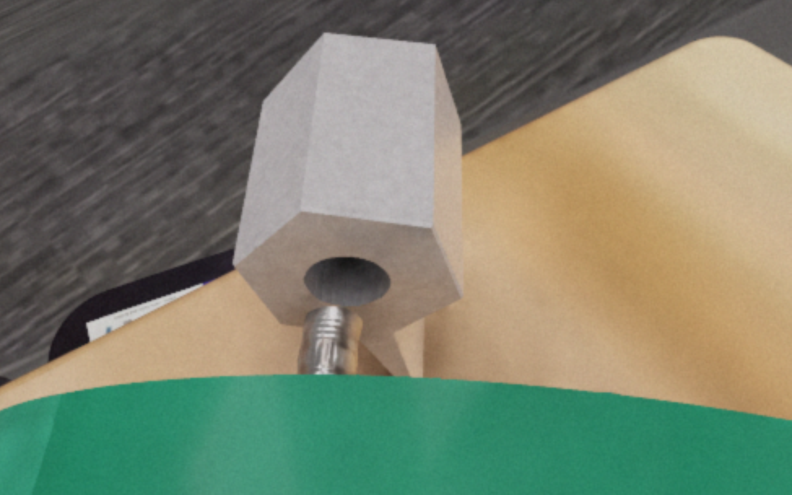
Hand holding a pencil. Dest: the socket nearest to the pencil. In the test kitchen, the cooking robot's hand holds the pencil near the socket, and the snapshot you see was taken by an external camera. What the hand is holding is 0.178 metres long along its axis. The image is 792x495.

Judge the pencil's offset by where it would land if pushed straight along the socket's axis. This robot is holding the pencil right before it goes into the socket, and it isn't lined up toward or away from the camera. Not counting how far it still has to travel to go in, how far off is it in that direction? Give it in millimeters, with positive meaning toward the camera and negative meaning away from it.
+1.3 mm
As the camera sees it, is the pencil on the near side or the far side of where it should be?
the near side
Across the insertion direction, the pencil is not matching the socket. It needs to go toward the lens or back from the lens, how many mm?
Back from the lens, 1.3 mm.
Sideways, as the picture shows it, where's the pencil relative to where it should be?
Too far left
